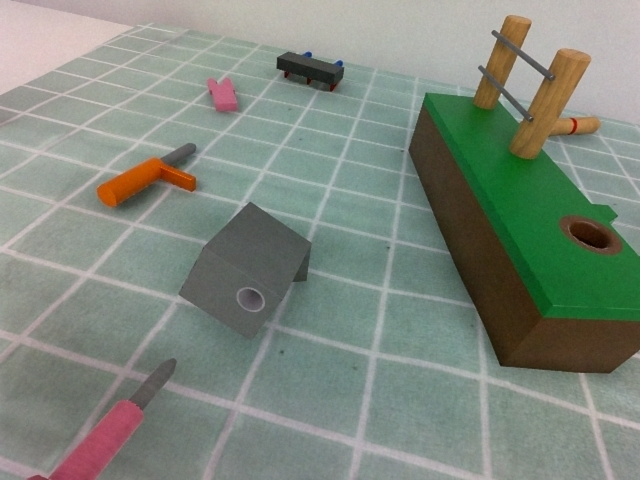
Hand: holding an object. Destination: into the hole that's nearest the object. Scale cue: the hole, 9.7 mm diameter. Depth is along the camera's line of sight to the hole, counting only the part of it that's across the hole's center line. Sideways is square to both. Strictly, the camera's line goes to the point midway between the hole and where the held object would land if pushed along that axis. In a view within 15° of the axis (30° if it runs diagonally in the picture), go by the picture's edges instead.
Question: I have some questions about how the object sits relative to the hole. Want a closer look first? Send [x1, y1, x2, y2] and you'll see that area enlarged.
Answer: [60, 200, 310, 450]
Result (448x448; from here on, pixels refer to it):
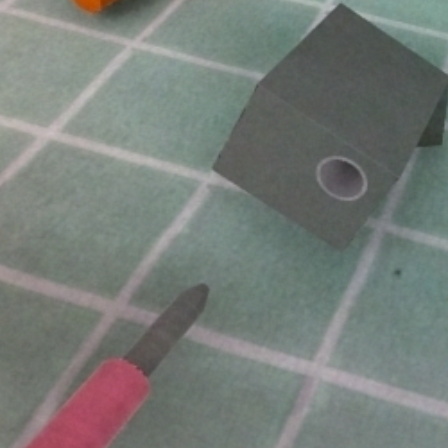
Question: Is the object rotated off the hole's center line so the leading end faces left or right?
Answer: Right
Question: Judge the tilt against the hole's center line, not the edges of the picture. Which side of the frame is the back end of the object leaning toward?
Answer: Left
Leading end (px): (204, 287)
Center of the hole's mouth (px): (341, 178)
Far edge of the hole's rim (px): (331, 192)
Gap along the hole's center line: 3.45 cm
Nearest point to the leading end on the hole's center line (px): (264, 300)
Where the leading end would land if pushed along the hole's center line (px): (293, 169)
